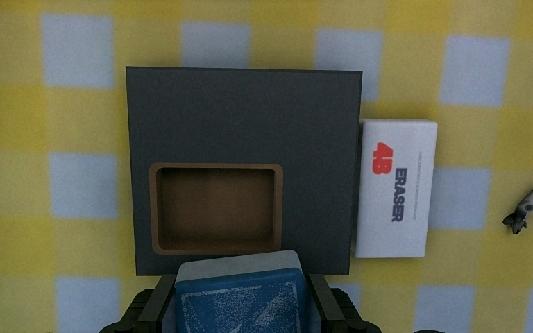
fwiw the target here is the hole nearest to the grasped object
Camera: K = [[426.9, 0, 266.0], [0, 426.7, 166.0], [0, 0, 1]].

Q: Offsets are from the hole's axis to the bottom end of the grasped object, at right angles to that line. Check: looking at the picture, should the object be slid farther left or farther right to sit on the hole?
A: Farther left
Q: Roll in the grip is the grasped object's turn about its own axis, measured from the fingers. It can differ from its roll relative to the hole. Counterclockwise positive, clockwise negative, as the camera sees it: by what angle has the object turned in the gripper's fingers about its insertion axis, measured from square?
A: 7°
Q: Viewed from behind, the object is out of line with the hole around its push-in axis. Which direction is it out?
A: Counterclockwise
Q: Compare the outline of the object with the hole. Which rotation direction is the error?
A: Counterclockwise
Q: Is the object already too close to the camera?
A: No
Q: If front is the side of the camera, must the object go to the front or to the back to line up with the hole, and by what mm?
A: To the front, 28.6 mm.
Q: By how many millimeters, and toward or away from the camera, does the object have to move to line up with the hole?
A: 28.6 mm toward the camera.
